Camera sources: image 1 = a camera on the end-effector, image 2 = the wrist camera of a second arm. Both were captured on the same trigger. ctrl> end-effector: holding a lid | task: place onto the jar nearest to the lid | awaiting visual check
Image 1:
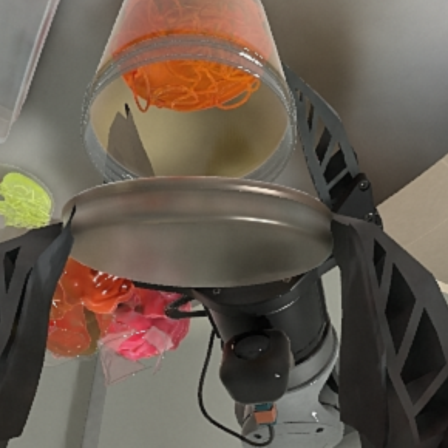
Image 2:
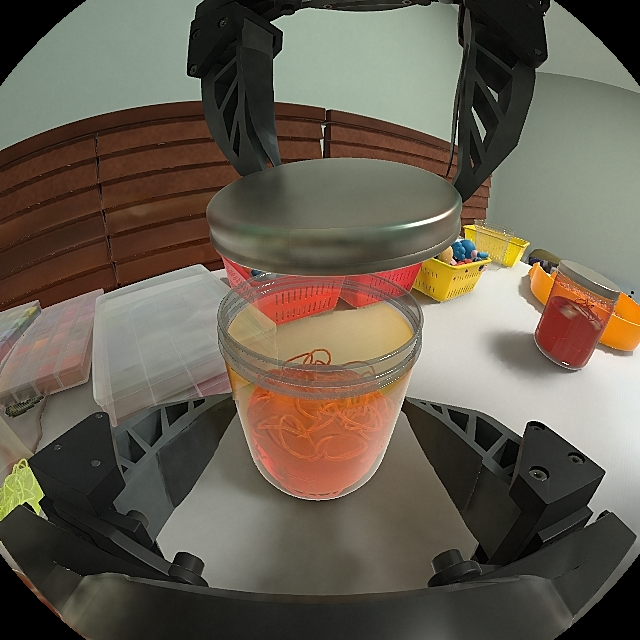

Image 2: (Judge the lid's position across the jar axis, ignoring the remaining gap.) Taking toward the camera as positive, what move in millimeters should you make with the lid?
-2.2 mm
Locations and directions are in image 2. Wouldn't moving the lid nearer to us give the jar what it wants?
No
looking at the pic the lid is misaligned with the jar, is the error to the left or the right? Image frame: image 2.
to the right
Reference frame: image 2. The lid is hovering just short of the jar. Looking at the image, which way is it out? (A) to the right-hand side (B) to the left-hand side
A
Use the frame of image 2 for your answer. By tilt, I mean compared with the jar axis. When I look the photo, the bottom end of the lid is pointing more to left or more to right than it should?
right
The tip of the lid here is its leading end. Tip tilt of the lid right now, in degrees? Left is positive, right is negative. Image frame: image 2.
-5°
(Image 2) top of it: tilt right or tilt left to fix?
right
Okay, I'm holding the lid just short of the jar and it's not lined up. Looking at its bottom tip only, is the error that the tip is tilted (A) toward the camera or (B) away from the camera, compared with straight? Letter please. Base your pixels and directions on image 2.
B
